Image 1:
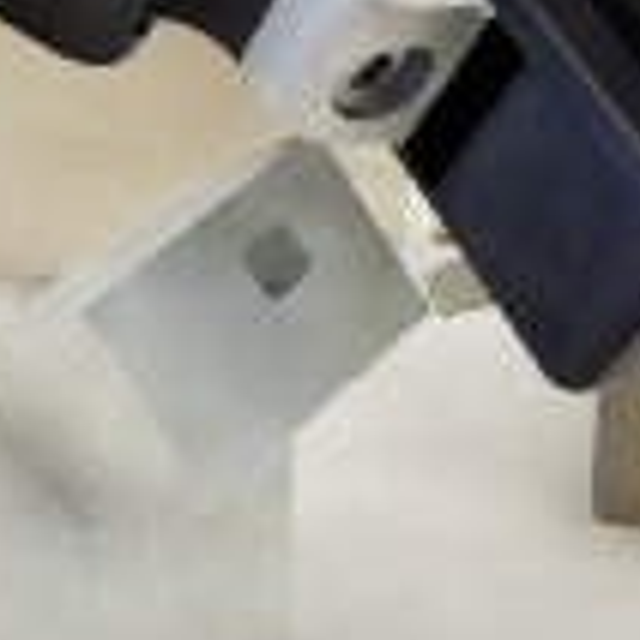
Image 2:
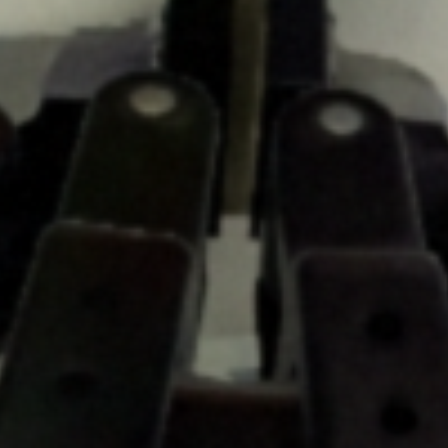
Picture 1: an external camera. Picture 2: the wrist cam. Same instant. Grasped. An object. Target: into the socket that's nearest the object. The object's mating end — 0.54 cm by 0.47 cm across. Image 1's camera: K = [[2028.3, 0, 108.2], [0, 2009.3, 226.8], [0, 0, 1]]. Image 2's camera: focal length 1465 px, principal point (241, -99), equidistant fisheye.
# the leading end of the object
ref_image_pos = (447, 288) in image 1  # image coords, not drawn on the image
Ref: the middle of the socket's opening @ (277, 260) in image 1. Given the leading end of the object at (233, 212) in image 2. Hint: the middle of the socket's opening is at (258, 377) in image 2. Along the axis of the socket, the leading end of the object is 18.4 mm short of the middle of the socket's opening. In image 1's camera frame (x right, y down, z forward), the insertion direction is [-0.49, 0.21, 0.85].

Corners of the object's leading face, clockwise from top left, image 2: (207, 207), (250, 208), (259, 217), (215, 216)
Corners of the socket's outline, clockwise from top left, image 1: (237, 253), (283, 217), (316, 268), (271, 305)
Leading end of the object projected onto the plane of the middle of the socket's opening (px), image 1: (330, 321)
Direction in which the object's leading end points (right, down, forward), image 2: [-0.08, 1.00, 0.01]
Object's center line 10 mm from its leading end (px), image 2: (240, 131)
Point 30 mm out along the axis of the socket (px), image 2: (281, 131)

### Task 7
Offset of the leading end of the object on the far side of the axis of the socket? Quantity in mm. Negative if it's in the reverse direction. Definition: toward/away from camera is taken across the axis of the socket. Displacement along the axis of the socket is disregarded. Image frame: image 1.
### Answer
4

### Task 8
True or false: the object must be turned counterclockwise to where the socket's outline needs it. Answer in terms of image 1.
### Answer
True

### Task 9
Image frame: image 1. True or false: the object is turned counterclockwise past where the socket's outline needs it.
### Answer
False
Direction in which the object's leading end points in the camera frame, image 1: [-0.49, 0.19, 0.85]
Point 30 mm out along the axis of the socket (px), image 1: (473, 194)

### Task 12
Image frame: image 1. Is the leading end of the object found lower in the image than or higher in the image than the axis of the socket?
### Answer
Lower

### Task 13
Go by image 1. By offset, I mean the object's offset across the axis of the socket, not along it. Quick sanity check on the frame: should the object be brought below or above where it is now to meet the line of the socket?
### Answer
Above
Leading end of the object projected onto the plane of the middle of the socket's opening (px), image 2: (220, 355)
